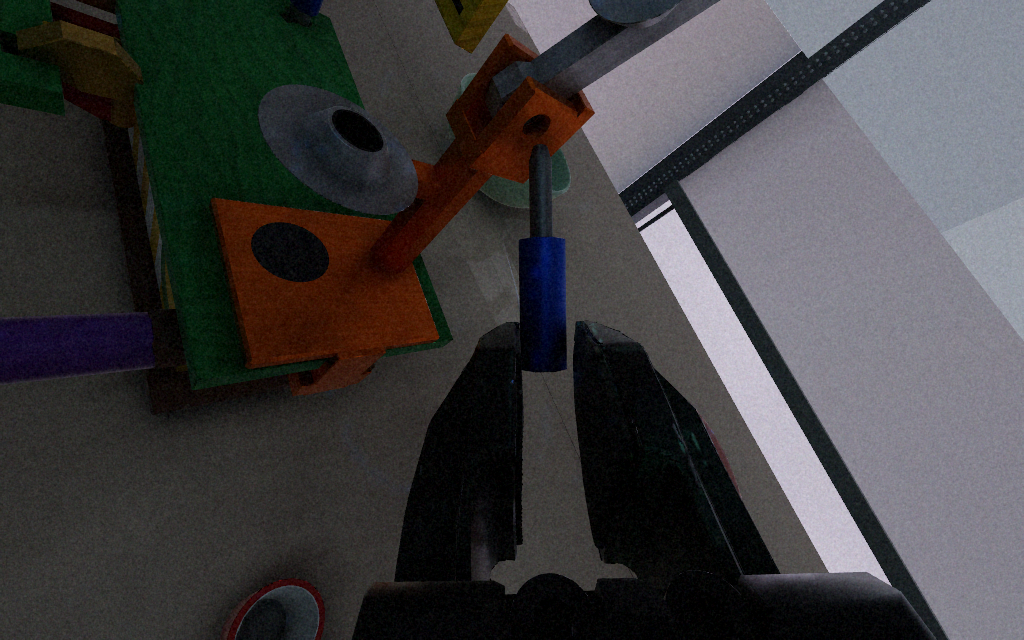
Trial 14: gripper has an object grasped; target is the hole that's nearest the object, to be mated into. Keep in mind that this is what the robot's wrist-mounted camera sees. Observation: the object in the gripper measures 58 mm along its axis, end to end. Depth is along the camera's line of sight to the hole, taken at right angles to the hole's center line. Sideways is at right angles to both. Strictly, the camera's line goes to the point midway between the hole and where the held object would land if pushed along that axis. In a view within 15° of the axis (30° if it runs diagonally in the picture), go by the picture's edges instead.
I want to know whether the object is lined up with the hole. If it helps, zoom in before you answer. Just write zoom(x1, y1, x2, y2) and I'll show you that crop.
zoom(490, 100, 670, 280)
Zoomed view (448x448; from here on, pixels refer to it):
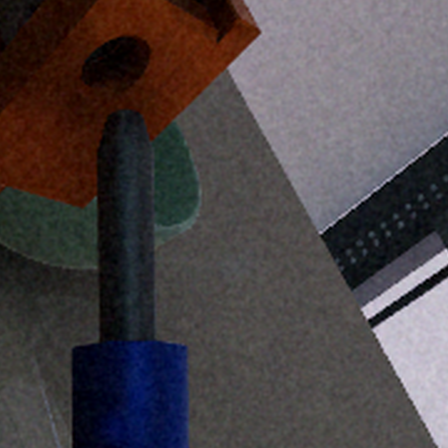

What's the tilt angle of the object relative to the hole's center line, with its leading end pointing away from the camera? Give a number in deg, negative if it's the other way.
-9

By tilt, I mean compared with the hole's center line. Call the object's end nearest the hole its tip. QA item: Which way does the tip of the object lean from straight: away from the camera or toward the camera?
The tip leans 9° toward the camera.

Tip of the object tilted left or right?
Right

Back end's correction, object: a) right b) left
a

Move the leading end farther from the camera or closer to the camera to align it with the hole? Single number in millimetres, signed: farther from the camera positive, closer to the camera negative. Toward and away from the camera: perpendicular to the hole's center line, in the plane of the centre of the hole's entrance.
-3.6
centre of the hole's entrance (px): [113, 67]
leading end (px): [124, 114]
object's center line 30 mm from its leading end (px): [128, 402]
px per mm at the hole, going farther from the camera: 6.2
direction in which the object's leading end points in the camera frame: [-0.02, -1.00, -0.04]
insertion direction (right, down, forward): [-0.37, -0.90, 0.23]
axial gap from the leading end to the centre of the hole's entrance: 3.0 mm
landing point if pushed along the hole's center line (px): [113, 92]
